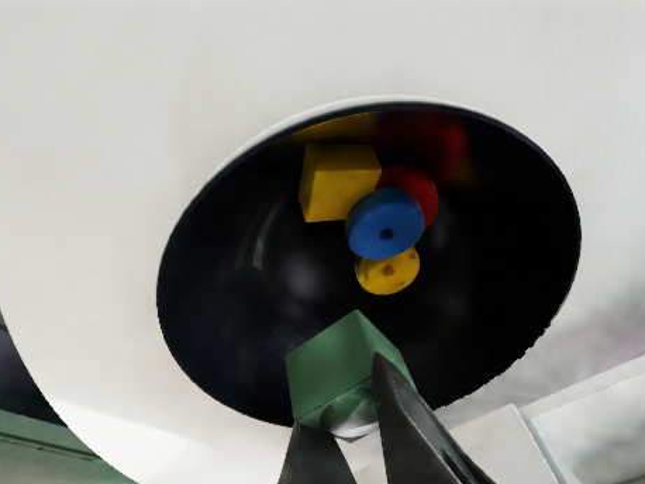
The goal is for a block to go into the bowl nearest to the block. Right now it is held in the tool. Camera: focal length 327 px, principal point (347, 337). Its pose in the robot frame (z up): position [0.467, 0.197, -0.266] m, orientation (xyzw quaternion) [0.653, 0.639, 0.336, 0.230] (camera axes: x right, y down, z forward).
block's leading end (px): (344, 352)
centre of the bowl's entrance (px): (376, 336)
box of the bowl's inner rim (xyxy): [163, 111, 576, 429]
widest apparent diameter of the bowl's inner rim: 423 px
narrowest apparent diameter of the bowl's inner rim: 304 px
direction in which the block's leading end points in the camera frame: [-0.23, -0.73, 0.64]
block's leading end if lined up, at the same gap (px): (377, 343)
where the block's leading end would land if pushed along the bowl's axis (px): (343, 346)
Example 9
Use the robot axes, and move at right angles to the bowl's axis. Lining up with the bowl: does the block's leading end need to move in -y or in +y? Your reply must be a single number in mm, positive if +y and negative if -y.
14.3
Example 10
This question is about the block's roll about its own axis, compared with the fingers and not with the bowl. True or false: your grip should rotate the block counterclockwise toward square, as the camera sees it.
True
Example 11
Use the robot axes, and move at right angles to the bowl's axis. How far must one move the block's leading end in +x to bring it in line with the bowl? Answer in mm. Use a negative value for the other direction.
-4.5
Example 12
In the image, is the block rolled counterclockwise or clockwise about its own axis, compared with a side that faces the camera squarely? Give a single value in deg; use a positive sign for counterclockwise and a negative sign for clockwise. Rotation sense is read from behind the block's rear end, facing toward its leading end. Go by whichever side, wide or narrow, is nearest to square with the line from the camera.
24.0
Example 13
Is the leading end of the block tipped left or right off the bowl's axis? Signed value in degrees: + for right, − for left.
-5.0
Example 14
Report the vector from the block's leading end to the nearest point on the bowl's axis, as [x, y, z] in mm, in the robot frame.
[-4.5, 14.3, 0.0]
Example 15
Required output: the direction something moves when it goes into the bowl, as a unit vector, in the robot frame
[0.00, 0.00, -1.00]
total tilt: 5.3°
